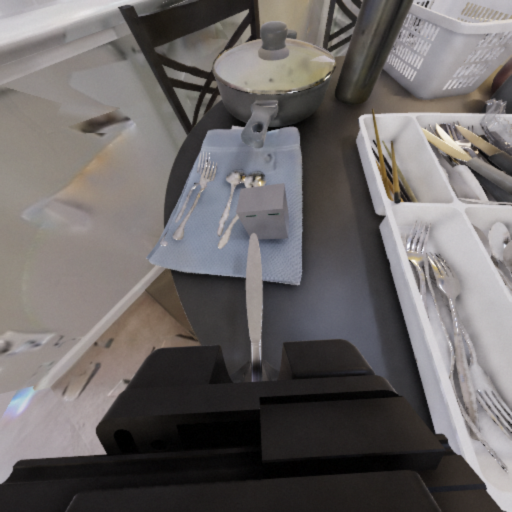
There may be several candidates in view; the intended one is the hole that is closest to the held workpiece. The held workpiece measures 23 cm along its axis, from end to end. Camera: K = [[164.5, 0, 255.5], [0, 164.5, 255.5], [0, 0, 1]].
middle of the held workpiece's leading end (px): x=253, y=233
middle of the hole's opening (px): x=251, y=216
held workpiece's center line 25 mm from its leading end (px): x=254, y=252
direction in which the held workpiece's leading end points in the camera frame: [-0.03, -0.92, 0.40]
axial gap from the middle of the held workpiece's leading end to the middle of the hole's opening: 20 mm
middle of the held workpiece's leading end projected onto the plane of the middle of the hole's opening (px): x=255, y=219
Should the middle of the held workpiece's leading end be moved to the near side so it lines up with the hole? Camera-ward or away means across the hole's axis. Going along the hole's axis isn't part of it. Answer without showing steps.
yes
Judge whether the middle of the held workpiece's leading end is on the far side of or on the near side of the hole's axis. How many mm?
6 mm to the far side
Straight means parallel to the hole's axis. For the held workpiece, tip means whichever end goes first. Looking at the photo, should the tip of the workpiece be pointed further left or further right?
It should be pointed further right.
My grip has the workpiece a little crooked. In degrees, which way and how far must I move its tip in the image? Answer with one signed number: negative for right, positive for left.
-9°
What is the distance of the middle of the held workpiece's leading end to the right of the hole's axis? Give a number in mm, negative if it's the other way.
+6
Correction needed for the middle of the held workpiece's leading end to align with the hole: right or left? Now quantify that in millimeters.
6 mm left
